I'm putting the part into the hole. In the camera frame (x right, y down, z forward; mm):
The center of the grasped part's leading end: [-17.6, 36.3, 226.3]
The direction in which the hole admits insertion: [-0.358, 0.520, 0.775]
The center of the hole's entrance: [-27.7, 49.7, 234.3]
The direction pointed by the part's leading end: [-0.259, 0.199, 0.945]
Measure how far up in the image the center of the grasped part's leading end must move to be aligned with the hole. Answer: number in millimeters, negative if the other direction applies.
-7
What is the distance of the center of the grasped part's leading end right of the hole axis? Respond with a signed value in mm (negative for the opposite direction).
4
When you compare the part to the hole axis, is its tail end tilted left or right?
left
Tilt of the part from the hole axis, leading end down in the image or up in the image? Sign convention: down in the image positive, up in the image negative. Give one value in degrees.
-21
